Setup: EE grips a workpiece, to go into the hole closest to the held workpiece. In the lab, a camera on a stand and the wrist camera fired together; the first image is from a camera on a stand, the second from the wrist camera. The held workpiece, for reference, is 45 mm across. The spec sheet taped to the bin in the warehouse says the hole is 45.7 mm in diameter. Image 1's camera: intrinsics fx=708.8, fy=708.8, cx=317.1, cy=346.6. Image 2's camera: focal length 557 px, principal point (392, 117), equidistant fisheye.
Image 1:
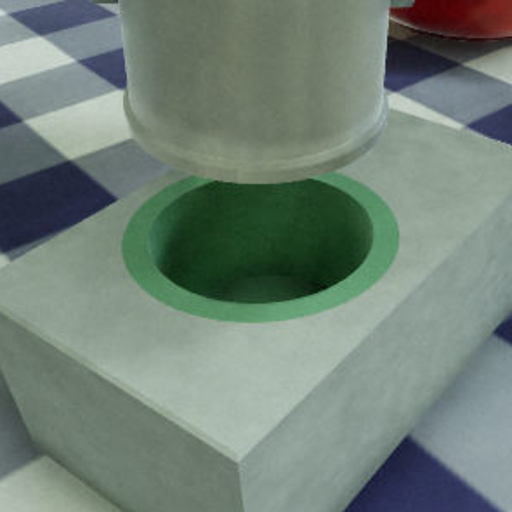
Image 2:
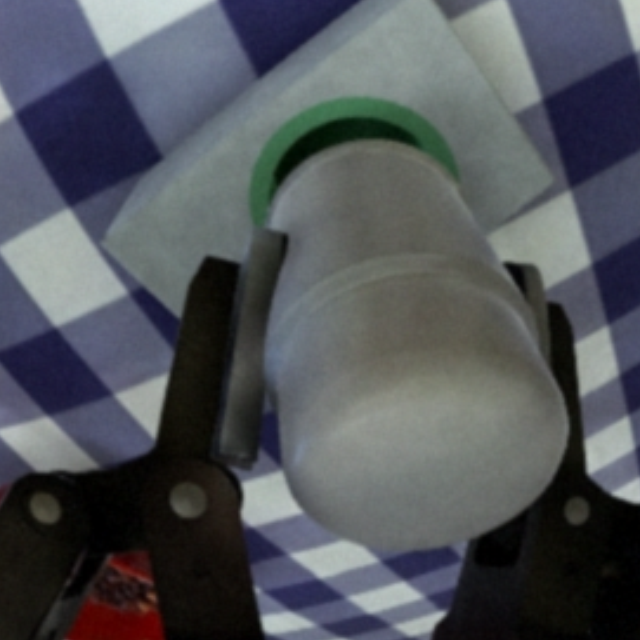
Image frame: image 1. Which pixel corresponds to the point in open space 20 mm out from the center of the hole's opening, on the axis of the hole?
(255, 140)
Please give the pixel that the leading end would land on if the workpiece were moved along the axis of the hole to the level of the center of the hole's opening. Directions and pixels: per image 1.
(266, 240)
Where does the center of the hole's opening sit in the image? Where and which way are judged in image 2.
(356, 200)
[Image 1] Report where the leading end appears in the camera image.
(257, 108)
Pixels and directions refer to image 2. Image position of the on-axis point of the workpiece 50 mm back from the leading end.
(408, 385)
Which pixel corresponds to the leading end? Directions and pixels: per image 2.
(369, 240)
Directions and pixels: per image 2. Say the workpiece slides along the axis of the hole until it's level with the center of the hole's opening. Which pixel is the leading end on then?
(355, 189)
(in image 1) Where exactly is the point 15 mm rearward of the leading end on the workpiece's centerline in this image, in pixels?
(256, 21)
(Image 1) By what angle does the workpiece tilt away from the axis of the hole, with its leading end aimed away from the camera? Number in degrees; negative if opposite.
+5
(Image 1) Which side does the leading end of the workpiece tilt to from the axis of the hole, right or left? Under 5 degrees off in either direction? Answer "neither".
neither
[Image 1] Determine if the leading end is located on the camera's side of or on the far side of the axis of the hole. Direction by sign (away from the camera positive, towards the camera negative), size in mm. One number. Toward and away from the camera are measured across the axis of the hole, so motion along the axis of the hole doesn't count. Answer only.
-3.2
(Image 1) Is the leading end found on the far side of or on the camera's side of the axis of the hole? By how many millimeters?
Camera's side, 3.2 mm
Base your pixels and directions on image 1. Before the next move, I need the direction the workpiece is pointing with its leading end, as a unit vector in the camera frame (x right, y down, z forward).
[-0.04, 0.66, 0.75]
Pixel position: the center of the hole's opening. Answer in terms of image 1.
(261, 231)
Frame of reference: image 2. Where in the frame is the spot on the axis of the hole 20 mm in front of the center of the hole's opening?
(365, 236)
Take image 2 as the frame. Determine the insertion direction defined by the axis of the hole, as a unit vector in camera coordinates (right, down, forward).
[-0.17, -0.28, 0.95]
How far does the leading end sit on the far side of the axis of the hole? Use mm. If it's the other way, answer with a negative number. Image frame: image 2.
-3.3
